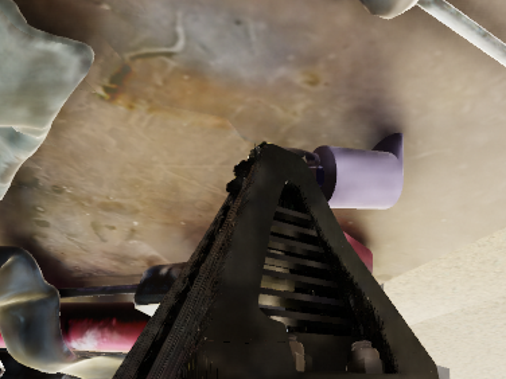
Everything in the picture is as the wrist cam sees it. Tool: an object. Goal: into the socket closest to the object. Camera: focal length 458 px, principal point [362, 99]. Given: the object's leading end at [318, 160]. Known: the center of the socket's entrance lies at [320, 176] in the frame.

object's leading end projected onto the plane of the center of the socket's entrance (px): [319, 160]
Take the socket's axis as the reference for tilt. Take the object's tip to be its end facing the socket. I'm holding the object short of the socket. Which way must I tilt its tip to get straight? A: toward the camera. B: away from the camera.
A
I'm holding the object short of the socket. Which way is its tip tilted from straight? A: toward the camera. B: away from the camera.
B
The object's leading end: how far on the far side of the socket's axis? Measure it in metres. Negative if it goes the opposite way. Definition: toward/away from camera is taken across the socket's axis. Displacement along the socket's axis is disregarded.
0.001
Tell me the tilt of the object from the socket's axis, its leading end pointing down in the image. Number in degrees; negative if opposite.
0
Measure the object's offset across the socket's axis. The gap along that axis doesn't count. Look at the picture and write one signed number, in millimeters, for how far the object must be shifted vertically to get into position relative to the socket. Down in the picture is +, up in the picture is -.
+5 mm
